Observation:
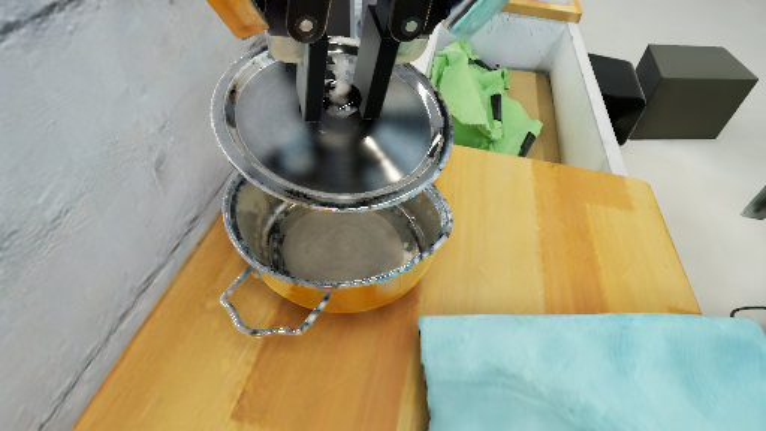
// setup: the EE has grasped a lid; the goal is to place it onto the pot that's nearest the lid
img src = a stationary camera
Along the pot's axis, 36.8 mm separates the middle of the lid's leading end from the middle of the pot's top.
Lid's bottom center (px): (337, 116)
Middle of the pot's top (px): (340, 200)
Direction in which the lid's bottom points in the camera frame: [-0.18, 0.54, 0.82]
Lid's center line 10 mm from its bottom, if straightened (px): (337, 94)
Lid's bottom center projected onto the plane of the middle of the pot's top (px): (336, 183)
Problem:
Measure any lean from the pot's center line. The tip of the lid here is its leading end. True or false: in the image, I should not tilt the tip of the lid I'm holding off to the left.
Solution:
True
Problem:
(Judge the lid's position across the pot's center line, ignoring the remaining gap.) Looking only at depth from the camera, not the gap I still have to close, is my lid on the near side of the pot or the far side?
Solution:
It's on the far side.
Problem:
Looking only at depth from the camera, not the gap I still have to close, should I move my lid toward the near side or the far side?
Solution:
Toward the near side.
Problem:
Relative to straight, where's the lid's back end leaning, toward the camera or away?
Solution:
It's leaning toward the camera.
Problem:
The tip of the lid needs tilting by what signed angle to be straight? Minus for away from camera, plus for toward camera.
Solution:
+13°
